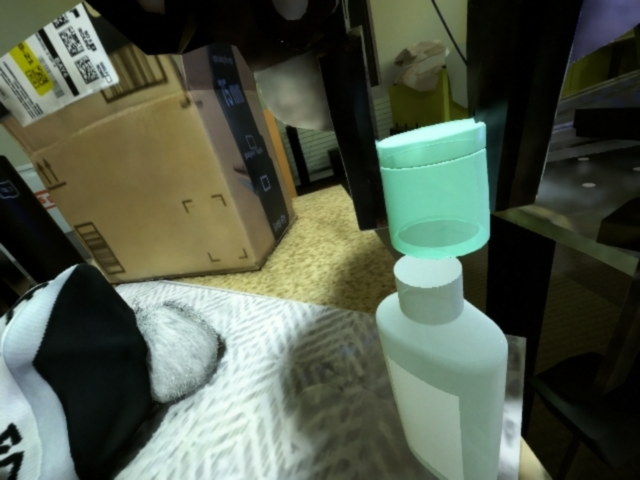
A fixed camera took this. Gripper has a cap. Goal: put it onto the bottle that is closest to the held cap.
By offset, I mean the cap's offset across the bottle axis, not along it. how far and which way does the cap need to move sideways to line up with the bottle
3.3 mm left
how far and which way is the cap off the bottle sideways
3.3 mm right
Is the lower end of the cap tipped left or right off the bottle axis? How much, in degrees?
right, 0.3 degrees
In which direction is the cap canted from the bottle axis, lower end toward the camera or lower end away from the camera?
toward
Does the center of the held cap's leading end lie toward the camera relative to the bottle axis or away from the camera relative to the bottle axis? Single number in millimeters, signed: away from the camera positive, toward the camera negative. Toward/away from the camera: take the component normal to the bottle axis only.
-0.9
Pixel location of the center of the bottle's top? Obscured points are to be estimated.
(426, 267)
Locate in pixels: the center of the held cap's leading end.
(437, 236)
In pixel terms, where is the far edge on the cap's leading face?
(434, 219)
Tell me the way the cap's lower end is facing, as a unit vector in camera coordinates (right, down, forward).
[0.25, 0.89, 0.39]
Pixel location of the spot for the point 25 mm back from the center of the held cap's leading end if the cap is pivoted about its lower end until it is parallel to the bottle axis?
(428, 134)
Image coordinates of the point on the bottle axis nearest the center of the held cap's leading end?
(422, 236)
